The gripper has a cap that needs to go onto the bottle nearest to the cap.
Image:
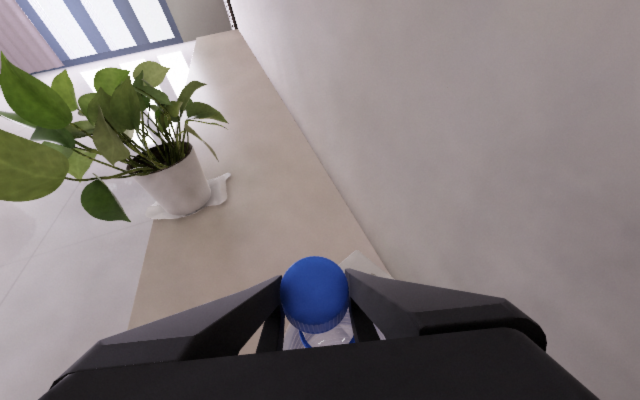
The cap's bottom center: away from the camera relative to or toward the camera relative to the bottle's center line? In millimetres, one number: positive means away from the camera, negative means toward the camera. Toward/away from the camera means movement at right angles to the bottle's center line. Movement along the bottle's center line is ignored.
5

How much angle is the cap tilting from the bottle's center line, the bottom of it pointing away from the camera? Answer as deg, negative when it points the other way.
8

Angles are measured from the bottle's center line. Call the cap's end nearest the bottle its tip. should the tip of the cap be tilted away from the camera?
no

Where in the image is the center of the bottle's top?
[326, 313]

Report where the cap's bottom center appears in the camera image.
[315, 297]

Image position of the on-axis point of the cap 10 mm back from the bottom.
[314, 289]

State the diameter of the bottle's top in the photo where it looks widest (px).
58 px

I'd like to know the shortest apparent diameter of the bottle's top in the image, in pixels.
55 px

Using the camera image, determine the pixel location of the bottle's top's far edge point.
[318, 288]

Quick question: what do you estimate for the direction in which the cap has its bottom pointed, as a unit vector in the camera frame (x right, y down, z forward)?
[0.04, 0.64, 0.77]

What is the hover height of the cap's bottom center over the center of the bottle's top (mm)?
7 mm

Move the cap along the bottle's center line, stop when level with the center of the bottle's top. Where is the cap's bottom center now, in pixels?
[317, 304]

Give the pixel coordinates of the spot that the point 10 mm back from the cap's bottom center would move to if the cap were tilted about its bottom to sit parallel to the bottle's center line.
[312, 286]
